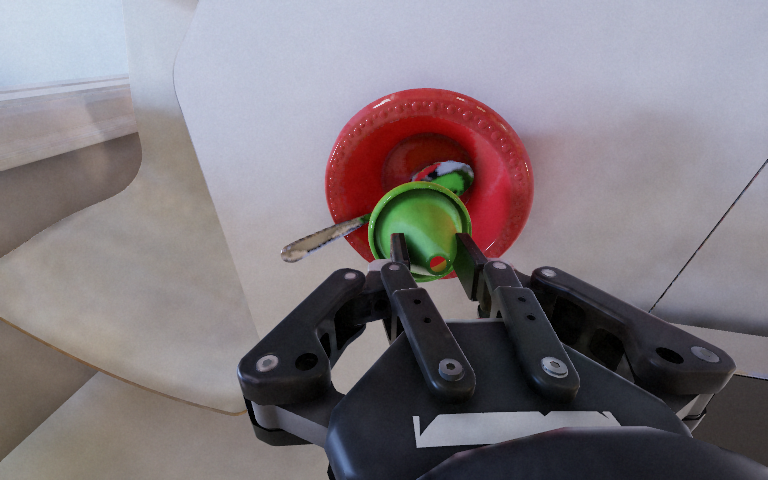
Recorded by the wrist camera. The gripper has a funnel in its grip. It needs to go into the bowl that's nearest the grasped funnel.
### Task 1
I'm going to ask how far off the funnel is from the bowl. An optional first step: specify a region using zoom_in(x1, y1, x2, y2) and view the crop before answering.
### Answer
zoom_in(200, 0, 620, 420)
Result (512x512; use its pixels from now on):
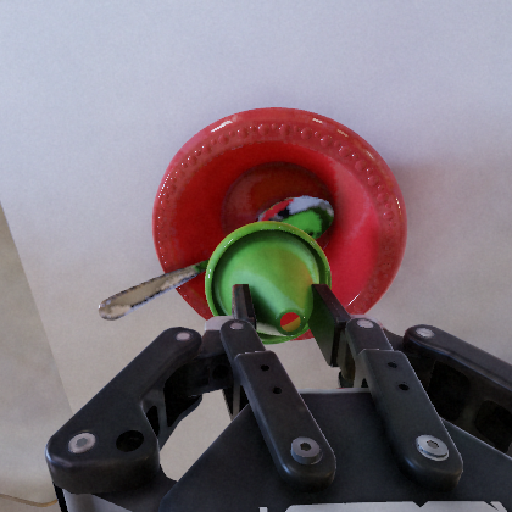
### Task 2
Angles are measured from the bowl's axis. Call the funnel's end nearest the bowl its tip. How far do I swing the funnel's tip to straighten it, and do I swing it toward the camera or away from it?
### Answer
21.6°, toward the camera
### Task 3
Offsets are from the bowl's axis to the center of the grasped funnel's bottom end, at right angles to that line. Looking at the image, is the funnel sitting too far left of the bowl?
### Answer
No
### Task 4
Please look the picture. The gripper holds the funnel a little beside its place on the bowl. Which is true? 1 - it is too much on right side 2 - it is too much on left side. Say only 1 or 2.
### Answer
1
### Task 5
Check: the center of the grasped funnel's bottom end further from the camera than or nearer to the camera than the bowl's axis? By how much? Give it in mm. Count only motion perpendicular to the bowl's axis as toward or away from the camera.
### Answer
10 mm further
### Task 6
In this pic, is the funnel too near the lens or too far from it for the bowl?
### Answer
Too far
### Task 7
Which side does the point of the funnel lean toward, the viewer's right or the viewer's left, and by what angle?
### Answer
The viewer's left, 10.5°
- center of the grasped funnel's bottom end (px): (266,282)
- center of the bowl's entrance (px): (268,251)
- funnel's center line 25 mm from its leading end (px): (273,294)
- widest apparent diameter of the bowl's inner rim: 228 px
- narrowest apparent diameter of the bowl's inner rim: 205 px
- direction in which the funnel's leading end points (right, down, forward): [-0.03, -0.26, 0.97]
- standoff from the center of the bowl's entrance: 18 mm
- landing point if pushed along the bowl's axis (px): (269,267)
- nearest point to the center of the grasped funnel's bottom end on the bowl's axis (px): (265,266)
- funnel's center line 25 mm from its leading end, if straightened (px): (260,308)
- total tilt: 23.9 degrees
